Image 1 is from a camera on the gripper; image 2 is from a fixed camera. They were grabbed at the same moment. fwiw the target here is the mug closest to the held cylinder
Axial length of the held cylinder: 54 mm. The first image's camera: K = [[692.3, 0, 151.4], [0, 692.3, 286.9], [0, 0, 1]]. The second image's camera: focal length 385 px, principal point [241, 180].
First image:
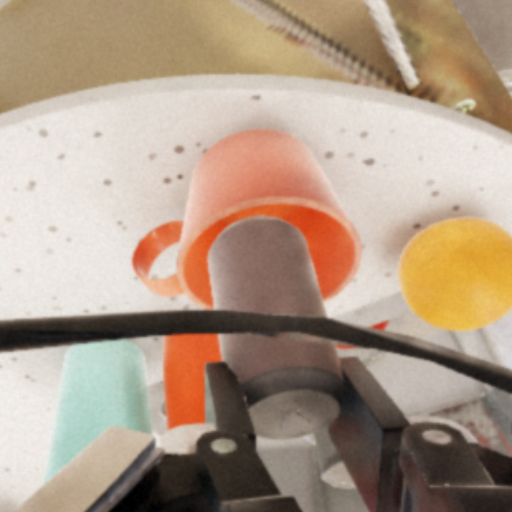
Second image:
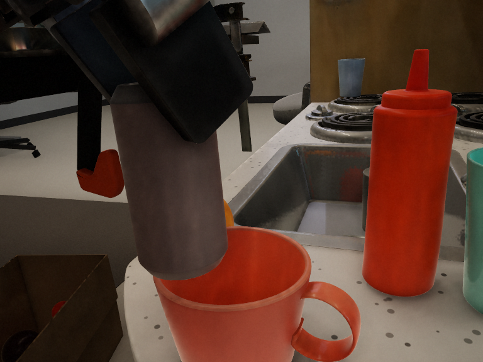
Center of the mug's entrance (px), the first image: [268, 265]
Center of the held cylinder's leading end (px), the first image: [255, 245]
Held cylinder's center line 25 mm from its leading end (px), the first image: [269, 315]
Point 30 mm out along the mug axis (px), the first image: [281, 343]
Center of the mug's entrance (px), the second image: [232, 260]
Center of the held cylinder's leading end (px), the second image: [185, 260]
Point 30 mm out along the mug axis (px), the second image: [226, 184]
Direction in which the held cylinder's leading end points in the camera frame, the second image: [0.08, 0.95, 0.29]
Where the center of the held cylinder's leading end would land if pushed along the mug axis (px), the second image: [189, 295]
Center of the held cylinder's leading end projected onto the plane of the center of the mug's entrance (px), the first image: [250, 213]
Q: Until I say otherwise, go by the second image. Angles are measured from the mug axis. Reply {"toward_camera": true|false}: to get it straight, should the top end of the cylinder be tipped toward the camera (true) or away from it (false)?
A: {"toward_camera": true}
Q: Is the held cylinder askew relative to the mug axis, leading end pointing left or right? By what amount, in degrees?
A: 1 deg right
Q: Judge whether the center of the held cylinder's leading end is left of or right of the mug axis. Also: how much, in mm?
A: 15.7 mm left
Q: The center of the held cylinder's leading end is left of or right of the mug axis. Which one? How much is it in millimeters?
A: 15.7 mm left
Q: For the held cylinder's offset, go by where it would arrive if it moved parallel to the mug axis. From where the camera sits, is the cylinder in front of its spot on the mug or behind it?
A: in front
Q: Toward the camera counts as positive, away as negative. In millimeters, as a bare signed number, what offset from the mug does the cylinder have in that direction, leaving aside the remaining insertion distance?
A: 18.7
